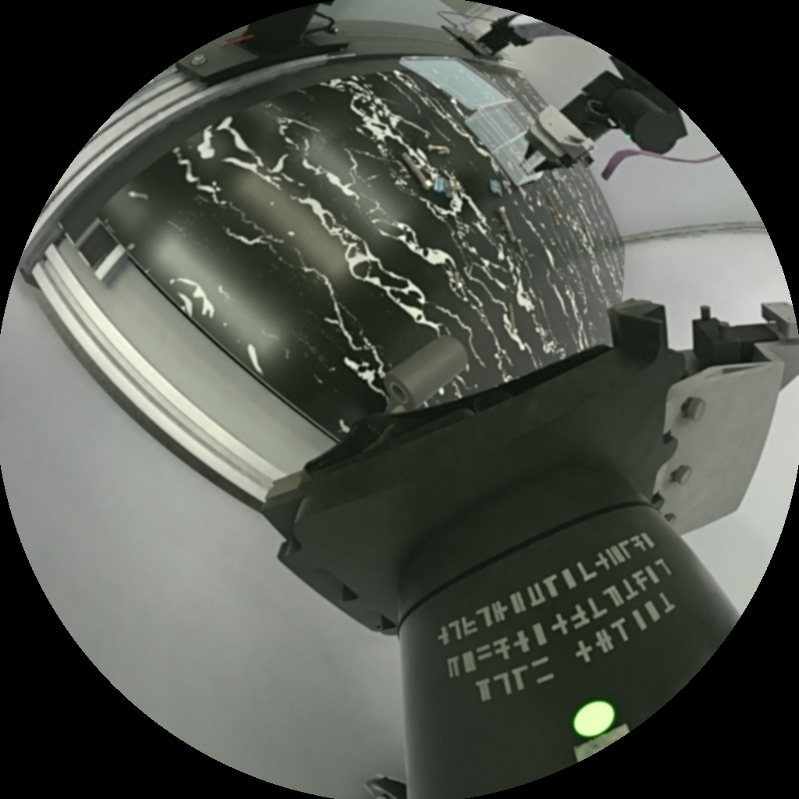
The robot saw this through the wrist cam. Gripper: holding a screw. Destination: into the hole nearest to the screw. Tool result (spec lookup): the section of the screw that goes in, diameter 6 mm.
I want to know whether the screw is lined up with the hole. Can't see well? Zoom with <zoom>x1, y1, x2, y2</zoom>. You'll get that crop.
<zoom>360, 350, 460, 450</zoom>
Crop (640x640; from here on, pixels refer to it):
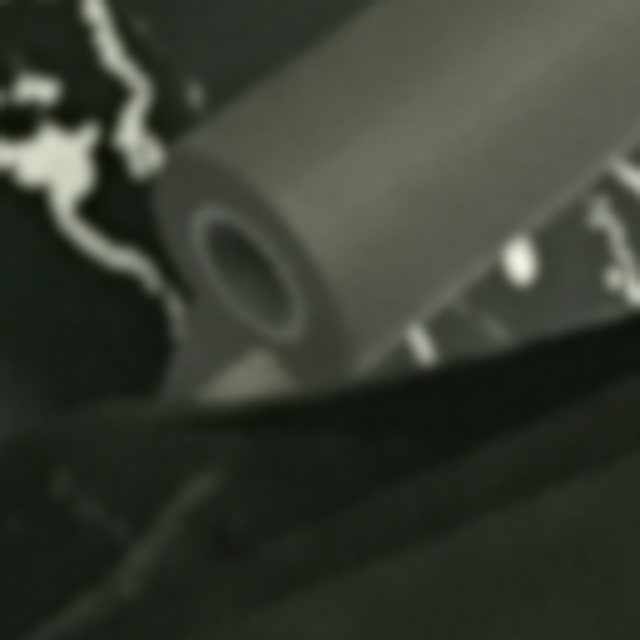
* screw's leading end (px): (277, 374)
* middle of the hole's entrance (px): (247, 274)
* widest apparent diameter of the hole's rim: 136 px
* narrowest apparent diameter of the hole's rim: 55 px
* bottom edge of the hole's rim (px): (289, 328)
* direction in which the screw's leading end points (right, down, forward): [0.72, -0.57, 0.40]
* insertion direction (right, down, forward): [0.73, -0.56, 0.40]
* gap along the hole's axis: 2.8 mm
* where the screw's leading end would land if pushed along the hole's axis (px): (300, 355)
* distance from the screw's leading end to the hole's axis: 8.5 mm
